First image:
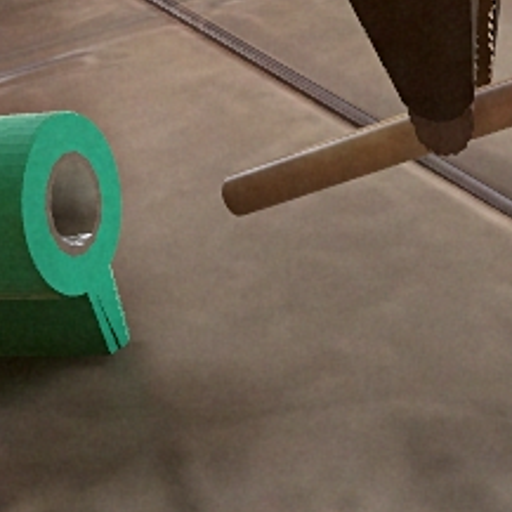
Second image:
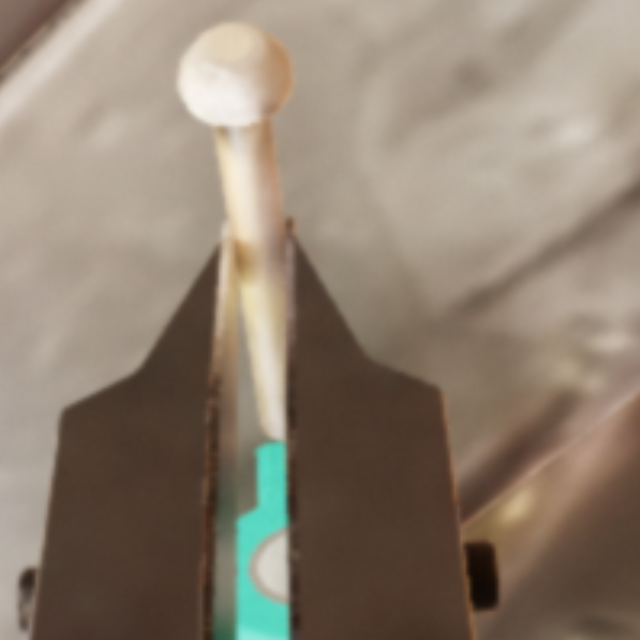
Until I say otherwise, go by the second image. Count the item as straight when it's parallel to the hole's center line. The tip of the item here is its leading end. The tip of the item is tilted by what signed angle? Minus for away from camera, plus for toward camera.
-15°
